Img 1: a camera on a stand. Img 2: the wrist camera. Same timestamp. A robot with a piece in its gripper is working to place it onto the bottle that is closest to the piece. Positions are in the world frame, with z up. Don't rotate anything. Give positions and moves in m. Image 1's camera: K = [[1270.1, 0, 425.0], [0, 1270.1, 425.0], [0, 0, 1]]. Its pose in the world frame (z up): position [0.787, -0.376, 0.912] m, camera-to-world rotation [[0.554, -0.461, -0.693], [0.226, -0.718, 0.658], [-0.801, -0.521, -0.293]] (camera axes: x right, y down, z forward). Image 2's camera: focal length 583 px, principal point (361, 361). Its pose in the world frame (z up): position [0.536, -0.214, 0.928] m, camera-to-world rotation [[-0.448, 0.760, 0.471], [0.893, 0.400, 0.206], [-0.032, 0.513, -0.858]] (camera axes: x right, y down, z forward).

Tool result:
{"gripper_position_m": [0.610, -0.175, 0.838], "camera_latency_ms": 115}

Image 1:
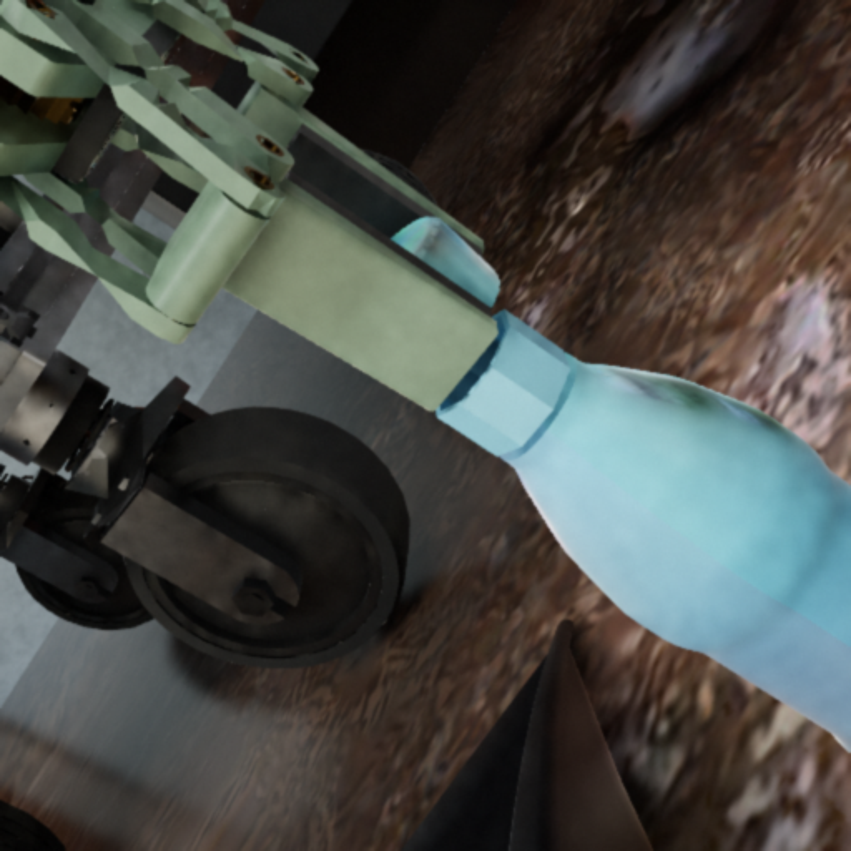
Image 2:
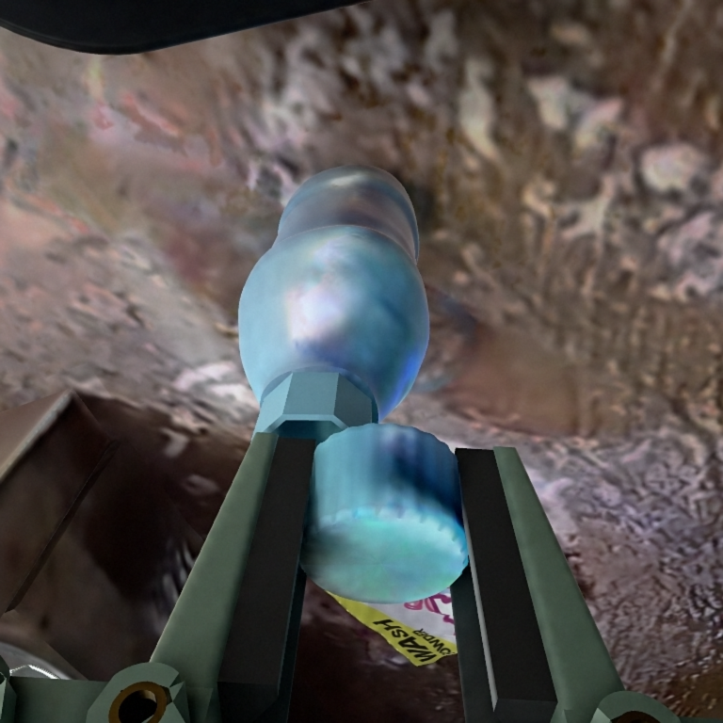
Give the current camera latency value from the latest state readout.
115 ms
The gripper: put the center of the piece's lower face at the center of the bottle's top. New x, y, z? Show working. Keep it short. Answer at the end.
Now at [0.610, -0.175, 0.838]
Move by [0.007, -0.013, -0.004]
x: 0.610 + 0.007 = 0.617
y: -0.175 - 0.013 = -0.188
z: 0.838 - 0.004 = 0.834
Answer: [0.617, -0.188, 0.834]
